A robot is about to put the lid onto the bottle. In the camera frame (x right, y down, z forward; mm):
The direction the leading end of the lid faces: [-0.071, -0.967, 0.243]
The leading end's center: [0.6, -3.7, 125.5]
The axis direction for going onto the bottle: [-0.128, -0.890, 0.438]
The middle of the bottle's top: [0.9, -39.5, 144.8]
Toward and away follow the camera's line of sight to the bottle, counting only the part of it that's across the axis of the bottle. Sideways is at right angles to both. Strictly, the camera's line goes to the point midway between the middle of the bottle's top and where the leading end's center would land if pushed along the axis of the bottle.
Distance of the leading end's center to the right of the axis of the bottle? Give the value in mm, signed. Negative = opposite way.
-5.4
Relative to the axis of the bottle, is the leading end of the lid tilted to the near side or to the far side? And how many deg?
12° to the near side
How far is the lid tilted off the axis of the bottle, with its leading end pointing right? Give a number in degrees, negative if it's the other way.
4
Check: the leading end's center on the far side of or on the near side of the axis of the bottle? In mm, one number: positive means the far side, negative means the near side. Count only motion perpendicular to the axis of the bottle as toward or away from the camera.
-2.1
